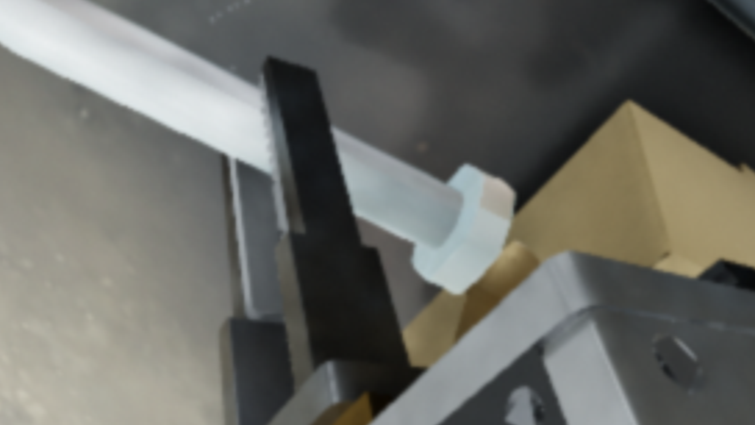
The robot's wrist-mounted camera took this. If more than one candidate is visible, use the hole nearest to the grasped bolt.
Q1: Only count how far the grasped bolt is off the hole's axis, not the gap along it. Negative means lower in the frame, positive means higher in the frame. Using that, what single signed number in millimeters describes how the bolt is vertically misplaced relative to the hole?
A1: +15 mm
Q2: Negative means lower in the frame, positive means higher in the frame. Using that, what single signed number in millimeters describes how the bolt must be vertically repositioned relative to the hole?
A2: -15 mm
